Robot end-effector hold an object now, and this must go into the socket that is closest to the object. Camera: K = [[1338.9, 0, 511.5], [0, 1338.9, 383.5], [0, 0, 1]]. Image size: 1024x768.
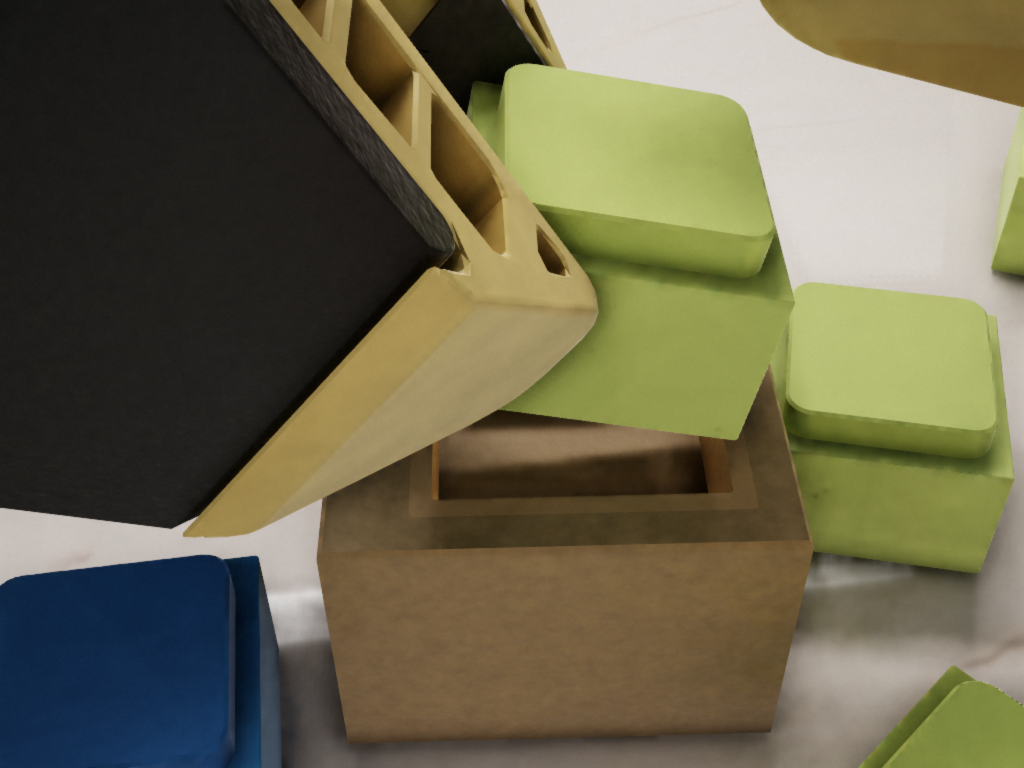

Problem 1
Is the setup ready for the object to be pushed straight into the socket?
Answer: Not yet. Swing the object's rear end 11° left, pivoting on its leading end. Move the object 0.7 mm left and 1.8 mm closer to the camera. Then push it straight in.
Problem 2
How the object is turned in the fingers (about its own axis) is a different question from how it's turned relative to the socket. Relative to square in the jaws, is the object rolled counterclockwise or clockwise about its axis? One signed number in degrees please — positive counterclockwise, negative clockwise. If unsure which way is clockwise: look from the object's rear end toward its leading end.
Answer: -1
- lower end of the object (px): [582, 323]
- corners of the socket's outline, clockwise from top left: [435, 302], [696, 296], [733, 492], [431, 499]
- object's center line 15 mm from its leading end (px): [614, 215]
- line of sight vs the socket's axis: 46°
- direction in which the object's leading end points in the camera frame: [-0.18, 0.72, 0.67]
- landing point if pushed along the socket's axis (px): [580, 379]
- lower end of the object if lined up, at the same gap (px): [575, 333]
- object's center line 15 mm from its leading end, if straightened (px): [587, 215]
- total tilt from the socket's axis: 11°
